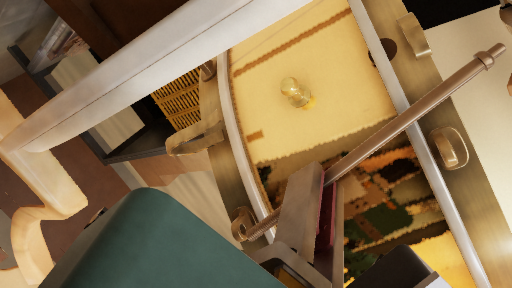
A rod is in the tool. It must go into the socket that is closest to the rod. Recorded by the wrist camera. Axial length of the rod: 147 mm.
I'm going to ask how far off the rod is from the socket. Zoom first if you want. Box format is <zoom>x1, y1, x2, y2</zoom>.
<zoom>200, 188, 300, 288</zoom>
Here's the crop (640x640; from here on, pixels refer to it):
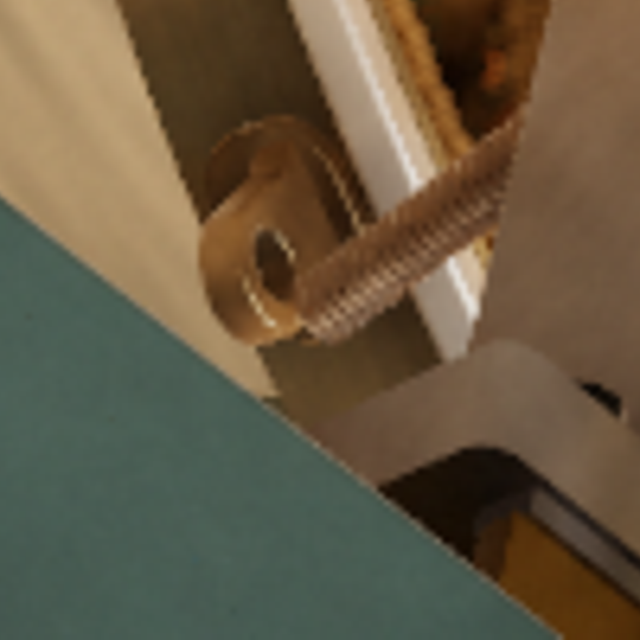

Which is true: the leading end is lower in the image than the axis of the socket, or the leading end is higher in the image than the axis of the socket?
lower

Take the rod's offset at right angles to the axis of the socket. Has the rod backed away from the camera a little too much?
No

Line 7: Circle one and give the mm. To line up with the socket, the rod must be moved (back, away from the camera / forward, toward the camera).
Back, away from the camera, 8.7 mm

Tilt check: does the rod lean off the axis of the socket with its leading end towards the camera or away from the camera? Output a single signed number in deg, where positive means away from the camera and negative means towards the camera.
2

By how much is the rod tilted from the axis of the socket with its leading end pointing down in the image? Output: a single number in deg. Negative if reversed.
15

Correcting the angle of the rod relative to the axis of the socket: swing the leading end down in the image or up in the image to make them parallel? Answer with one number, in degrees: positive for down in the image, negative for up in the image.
-15
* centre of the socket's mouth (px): (276, 265)
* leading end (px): (312, 316)
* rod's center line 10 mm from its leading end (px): (397, 252)
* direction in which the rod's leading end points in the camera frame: [-0.72, 0.62, 0.33]
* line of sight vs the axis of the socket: 62 degrees
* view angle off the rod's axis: 61 degrees

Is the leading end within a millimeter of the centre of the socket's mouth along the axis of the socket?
no
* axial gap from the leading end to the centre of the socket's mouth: 6.2 mm
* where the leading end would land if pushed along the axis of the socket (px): (251, 338)
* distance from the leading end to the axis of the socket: 10.1 mm
